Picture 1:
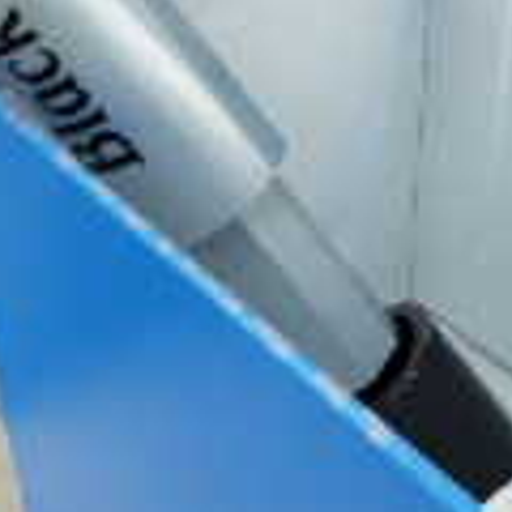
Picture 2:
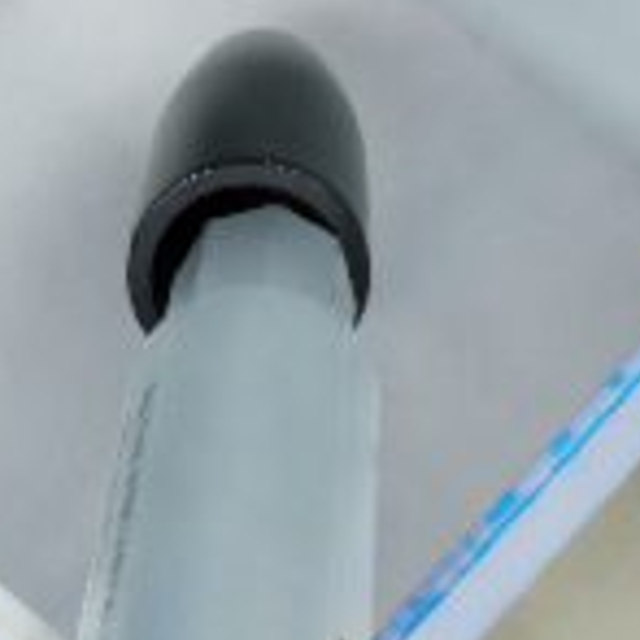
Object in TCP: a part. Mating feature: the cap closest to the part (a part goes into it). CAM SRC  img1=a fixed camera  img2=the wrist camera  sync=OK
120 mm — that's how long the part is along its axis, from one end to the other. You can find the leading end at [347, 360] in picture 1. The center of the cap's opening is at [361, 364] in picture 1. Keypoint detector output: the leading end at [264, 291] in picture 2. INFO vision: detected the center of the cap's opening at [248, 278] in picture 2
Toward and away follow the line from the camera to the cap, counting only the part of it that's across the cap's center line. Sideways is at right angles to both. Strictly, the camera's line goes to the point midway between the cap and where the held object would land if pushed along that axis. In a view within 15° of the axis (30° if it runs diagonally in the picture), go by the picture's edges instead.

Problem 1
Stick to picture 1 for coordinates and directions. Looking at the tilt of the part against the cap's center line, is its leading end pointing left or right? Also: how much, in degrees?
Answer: left, 1°
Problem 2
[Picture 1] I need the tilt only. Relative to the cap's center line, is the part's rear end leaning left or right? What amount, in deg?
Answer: right, 1°
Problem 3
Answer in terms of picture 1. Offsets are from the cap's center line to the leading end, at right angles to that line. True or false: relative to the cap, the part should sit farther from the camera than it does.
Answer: True
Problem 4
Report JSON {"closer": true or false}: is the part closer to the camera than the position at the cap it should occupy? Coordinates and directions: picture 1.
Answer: {"closer": true}
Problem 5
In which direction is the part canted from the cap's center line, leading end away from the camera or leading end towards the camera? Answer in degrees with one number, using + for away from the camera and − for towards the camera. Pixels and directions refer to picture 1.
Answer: 0
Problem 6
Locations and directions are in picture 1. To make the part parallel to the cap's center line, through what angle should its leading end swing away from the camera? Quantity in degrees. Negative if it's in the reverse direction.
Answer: 0
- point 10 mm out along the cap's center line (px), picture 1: [316, 314]
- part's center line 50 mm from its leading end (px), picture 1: [102, 69]
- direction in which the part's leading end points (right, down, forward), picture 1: [0.58, 0.75, 0.31]
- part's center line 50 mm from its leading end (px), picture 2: [234, 530]
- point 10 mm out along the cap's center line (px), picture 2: [245, 322]
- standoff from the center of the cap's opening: 2.5 mm
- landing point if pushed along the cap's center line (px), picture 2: [265, 280]
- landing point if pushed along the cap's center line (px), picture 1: [358, 372]
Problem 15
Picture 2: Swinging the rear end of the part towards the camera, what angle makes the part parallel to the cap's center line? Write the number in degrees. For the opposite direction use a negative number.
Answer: -1
